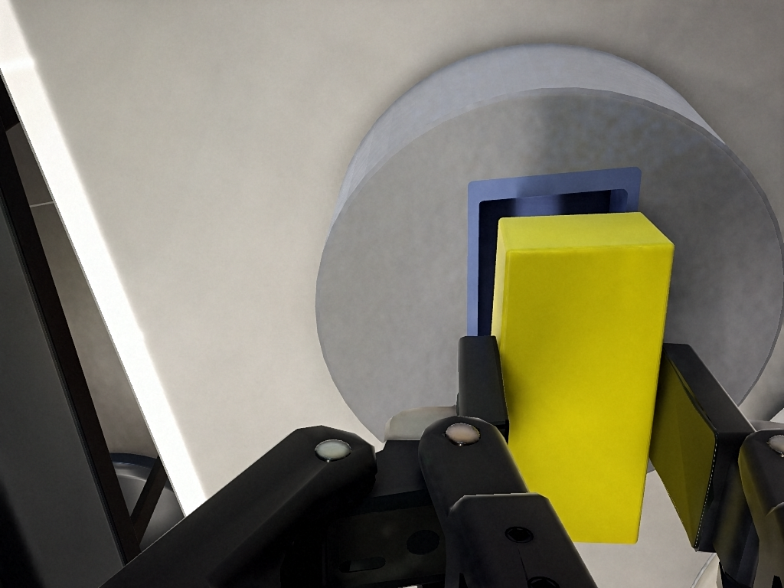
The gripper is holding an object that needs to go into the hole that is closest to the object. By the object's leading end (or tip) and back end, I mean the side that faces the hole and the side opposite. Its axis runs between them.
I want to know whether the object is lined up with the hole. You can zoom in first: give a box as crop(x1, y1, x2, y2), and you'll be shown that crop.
crop(324, 0, 784, 460)
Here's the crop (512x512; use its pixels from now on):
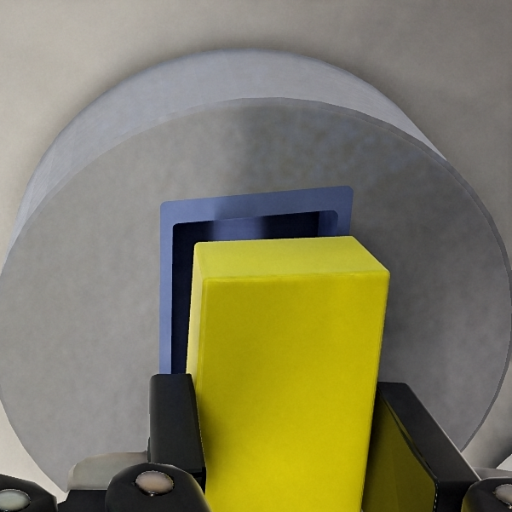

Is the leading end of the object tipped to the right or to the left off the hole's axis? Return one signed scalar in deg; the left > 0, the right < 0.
2

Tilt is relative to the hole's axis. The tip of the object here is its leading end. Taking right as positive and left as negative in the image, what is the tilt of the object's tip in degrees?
-2°

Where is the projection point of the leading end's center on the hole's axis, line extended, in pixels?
(254, 387)

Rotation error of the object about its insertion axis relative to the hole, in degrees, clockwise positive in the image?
+3

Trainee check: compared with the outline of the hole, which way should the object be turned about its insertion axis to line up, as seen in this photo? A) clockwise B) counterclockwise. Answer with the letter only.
B

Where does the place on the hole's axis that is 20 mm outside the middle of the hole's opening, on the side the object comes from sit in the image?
(259, 408)

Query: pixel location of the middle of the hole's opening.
(247, 355)

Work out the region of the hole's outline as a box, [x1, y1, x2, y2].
[169, 212, 339, 478]

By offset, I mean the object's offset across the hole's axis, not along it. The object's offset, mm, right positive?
1.1 mm

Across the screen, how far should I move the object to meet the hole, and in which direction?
1.1 mm to the left

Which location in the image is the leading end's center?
(260, 386)

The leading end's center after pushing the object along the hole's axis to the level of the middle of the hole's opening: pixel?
(252, 353)

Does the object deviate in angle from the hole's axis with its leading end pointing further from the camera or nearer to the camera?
further

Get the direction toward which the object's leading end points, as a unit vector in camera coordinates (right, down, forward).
[0.05, -0.31, 0.95]

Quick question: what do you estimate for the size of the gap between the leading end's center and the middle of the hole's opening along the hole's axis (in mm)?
12.7 mm

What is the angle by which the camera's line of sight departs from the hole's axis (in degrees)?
31°

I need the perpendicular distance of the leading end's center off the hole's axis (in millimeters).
1.1 mm
